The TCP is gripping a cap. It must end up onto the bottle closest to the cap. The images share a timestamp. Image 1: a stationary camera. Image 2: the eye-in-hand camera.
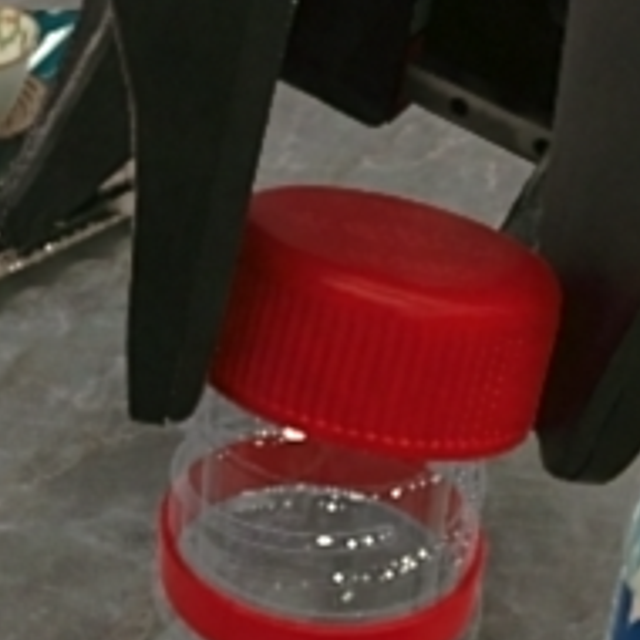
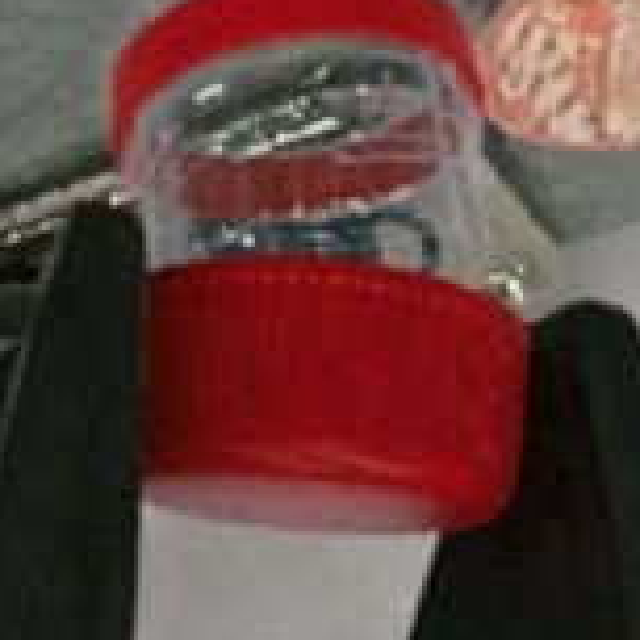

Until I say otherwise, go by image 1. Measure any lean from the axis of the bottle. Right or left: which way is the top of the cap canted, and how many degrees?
Right, 7 degrees
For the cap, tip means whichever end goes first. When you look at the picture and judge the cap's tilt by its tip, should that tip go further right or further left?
The tip should go further right.
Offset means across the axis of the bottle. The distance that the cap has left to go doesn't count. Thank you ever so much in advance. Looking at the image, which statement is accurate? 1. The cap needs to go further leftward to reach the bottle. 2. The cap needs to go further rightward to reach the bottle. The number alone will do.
1
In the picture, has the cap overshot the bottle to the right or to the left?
It has overshot to the right.
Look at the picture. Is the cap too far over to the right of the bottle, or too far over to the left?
right
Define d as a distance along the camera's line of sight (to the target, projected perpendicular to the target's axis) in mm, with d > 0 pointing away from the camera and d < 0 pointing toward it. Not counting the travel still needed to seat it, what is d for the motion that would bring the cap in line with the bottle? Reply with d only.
1.2
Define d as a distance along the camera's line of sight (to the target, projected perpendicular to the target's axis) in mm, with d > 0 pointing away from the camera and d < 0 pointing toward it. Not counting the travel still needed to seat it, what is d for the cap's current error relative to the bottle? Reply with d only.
-1.2
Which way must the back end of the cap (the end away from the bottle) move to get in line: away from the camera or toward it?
Toward it
